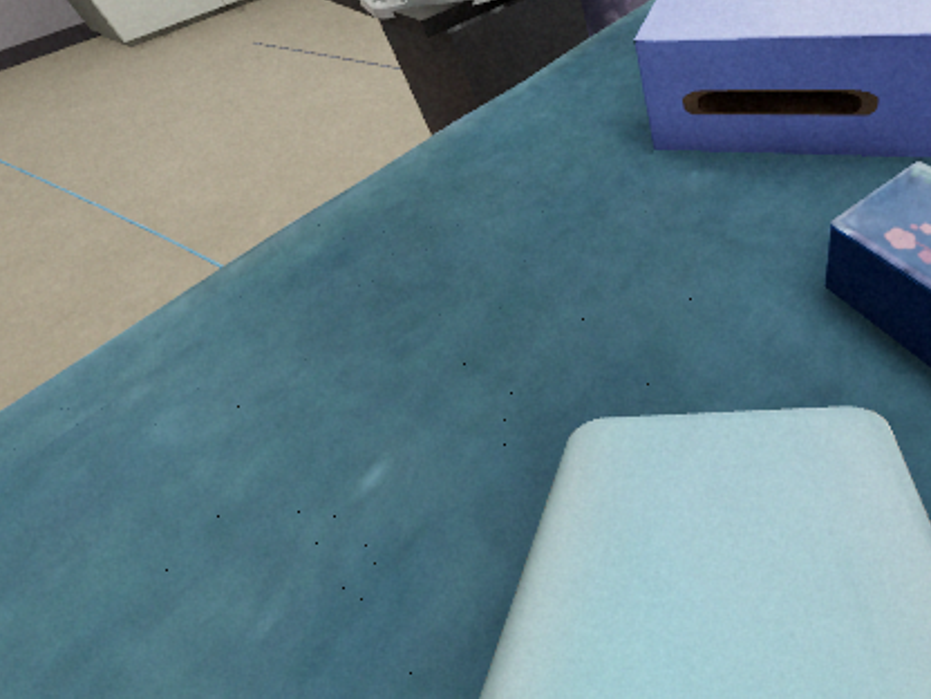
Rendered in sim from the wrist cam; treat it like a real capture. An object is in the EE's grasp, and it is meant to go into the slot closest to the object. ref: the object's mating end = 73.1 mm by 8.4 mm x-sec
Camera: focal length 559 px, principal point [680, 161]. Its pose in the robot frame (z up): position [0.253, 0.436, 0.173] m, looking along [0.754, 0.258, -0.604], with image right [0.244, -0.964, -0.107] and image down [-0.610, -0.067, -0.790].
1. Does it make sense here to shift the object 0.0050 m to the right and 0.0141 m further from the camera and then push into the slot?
Not yet. Swing the object's back end 7° to the left and 24° further from the camera, pivoting on its leading end. Then make that move, and slide it straight in.
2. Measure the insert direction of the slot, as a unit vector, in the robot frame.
[1.00, 0.06, 0.00]
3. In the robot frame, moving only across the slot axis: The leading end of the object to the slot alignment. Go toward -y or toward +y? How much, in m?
-y, 0.0035 m
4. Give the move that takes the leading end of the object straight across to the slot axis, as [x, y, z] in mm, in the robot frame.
[0.2, -3.5, -14.5]
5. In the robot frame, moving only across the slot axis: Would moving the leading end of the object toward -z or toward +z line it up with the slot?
-z
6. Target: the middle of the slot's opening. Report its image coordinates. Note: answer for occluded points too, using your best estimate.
[776, 102]
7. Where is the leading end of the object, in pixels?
[723, 418]
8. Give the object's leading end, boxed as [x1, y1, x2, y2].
[585, 402, 867, 436]
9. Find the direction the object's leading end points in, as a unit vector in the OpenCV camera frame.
[0.05, -0.26, 0.97]
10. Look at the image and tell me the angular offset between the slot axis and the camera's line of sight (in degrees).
32°
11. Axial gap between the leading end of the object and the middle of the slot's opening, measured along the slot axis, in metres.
0.1631 m
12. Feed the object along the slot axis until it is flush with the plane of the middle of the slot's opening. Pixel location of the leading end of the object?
[769, 75]
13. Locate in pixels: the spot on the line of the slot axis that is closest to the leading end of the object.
[740, 450]
